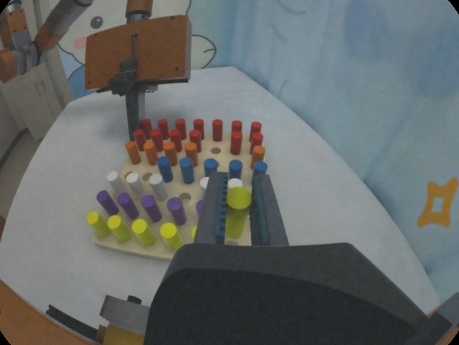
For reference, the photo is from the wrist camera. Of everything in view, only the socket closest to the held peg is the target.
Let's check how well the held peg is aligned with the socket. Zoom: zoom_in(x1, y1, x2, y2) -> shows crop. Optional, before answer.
zoom_in(190, 180, 290, 280)
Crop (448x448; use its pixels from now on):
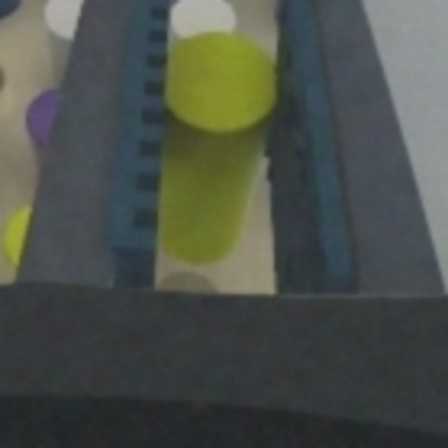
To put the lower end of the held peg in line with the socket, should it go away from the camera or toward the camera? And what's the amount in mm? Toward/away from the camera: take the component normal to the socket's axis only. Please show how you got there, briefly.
Bottom at x=197, y=224, socket at x=186, y=303
Gap along the axis ≈ 47.2 mm
Pushed straight in, it lands at x=183, y=321
Its miss has a component of 18.5 px toward the camera
Scale that way ≈ 4.5 px/mm
Offset = 18.5 / 4.5 = 4.1 mm
=> away, 4.1 mm
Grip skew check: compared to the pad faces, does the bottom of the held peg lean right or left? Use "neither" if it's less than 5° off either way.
neither
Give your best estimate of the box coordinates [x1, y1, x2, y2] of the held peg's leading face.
[150, 183, 243, 266]
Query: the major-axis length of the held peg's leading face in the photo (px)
93 px
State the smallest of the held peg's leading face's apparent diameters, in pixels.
82 px
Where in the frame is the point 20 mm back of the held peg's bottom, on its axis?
x=206, y=162
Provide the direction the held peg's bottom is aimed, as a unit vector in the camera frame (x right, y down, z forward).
[-0.04, 0.67, 0.74]
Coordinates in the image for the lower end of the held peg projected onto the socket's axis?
x=200, y=201
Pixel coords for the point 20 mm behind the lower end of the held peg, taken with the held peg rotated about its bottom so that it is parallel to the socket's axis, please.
x=206, y=161
